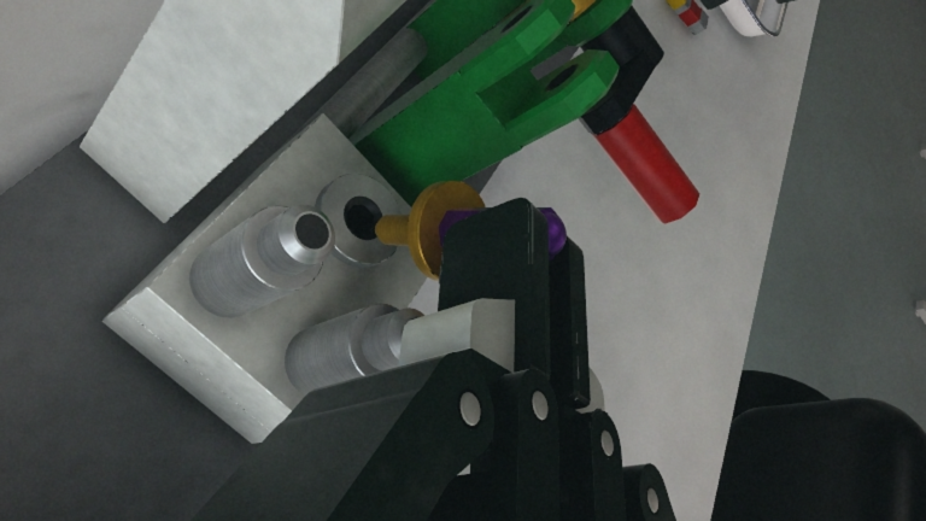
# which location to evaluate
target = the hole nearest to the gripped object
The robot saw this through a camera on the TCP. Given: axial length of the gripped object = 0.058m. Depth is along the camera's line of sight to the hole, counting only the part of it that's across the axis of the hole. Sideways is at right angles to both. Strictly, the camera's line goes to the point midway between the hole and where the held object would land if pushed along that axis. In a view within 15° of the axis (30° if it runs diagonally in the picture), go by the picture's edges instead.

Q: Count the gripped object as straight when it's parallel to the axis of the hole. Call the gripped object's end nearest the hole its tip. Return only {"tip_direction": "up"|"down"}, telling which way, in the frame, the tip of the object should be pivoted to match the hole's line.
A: {"tip_direction": "down"}

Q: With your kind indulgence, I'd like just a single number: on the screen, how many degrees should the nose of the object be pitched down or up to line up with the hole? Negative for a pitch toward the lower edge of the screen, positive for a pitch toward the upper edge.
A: -17.5°

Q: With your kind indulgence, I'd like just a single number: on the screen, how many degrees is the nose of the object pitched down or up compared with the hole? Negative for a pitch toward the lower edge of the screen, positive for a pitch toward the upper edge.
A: +17.5°

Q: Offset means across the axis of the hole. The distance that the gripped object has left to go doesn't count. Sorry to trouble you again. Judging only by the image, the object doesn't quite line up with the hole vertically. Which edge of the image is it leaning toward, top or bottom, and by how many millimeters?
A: Bottom, 4.9 mm

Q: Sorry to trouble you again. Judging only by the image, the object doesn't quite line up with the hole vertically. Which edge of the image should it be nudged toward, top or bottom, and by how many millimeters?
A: Top, 4.9 mm

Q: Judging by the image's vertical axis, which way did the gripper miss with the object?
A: Down
